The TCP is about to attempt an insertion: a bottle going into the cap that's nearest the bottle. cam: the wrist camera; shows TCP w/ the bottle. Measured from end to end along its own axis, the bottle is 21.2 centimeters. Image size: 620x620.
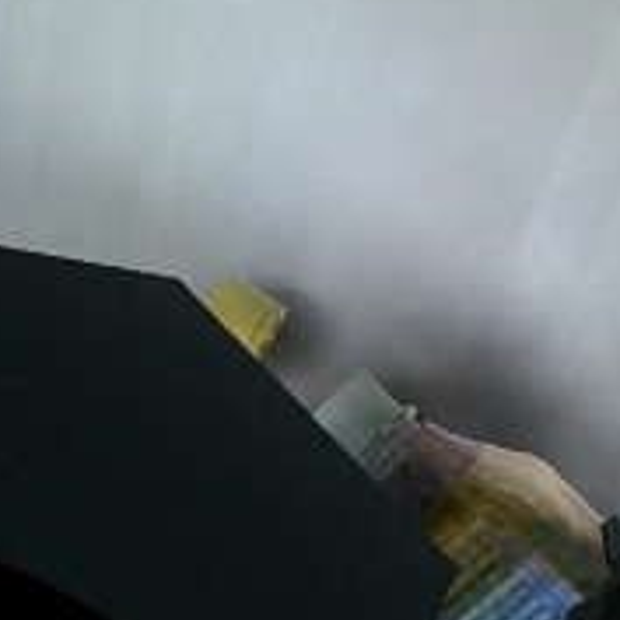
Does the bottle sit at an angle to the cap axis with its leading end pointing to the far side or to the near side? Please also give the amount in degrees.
16° to the far side
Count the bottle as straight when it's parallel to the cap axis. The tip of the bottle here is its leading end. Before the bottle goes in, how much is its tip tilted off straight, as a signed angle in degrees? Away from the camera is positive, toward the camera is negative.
+16°
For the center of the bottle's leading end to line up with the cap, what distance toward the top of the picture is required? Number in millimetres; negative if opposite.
+1.5
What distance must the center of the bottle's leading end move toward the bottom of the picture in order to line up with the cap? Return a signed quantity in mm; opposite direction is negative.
-1.5
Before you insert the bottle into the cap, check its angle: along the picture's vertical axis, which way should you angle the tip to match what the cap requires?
Down
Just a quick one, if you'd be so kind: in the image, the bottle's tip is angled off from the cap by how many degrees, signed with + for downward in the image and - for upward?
-14°
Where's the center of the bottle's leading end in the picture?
x=335, y=400
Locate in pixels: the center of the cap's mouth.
x=262, y=350
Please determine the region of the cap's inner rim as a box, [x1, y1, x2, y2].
[241, 315, 282, 385]
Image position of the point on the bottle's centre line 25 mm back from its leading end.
x=392, y=457
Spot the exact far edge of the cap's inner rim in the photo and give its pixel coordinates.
x=264, y=352
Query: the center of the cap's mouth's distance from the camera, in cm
19.1 cm
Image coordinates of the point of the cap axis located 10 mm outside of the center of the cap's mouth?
x=290, y=367
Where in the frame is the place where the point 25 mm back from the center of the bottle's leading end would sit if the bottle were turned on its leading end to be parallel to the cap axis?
x=403, y=440
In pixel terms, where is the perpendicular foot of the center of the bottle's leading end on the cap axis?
x=336, y=395
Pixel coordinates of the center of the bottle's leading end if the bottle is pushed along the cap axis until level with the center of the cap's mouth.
x=257, y=353
